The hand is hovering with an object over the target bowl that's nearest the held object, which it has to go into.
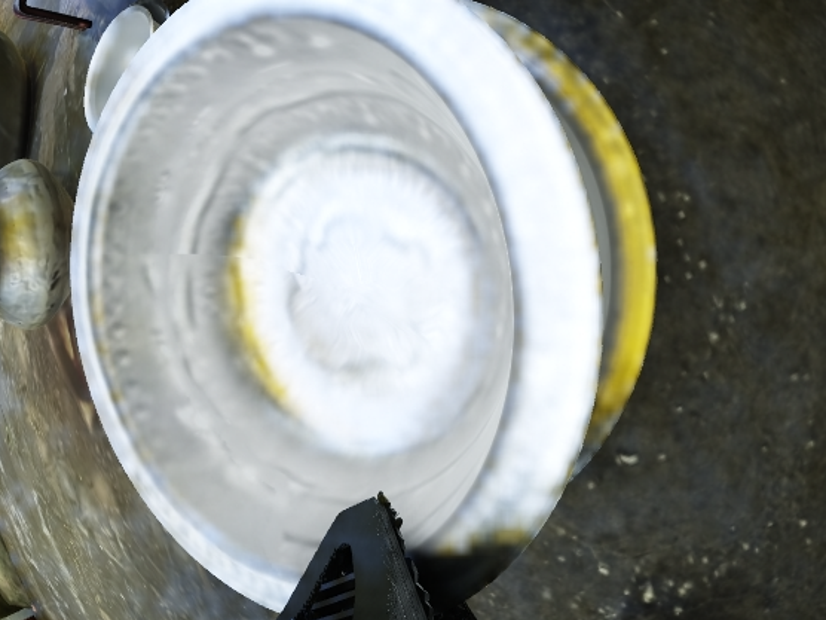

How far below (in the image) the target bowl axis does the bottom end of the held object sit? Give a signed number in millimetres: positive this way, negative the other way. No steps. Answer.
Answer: 7.6

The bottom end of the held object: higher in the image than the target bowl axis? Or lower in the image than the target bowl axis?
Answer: Lower

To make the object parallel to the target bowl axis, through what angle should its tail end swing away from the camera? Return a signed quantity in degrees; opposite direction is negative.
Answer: -1

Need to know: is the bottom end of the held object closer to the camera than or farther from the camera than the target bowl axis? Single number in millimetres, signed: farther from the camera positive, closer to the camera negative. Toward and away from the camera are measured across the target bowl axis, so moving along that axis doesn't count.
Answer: -12.9

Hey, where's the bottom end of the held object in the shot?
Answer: (356, 291)

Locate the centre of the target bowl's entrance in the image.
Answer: (337, 271)

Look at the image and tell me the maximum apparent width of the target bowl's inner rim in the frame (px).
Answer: 505

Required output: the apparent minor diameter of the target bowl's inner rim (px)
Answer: 438

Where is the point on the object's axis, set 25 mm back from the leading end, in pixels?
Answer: (310, 297)

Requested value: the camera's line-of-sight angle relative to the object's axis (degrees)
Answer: 34

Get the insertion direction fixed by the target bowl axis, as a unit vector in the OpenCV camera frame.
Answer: [0.49, -0.19, 0.85]

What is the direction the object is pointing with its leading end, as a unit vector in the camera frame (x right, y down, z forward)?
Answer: [0.51, -0.18, 0.84]

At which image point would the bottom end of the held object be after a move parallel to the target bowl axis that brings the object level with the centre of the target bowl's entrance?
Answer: (368, 289)

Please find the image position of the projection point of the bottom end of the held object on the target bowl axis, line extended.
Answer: (324, 272)

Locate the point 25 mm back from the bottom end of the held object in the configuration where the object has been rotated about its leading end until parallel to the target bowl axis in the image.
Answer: (312, 297)
